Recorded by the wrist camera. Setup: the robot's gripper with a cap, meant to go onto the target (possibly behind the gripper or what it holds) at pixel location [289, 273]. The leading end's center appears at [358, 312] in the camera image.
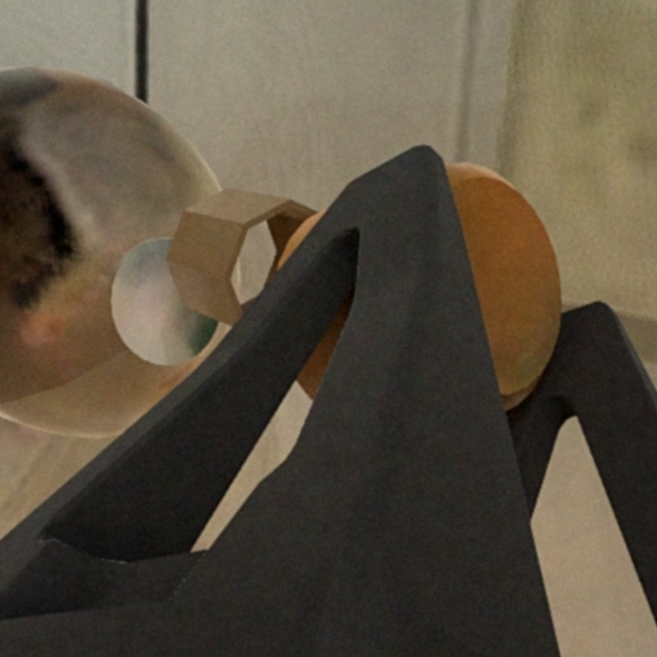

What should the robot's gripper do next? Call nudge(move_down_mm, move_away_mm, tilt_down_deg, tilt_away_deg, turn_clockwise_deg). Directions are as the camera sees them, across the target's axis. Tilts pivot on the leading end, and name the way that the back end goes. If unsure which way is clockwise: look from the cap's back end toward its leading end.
nudge(-2.9, 8.2, 17, -1, 0)
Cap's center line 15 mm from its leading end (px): [428, 302]
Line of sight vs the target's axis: 33.6 deg
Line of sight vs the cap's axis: 42.3 deg
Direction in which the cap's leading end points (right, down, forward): [-0.63, 0.08, 0.78]
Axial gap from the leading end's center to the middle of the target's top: 34.4 mm
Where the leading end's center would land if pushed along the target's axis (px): [249, 277]
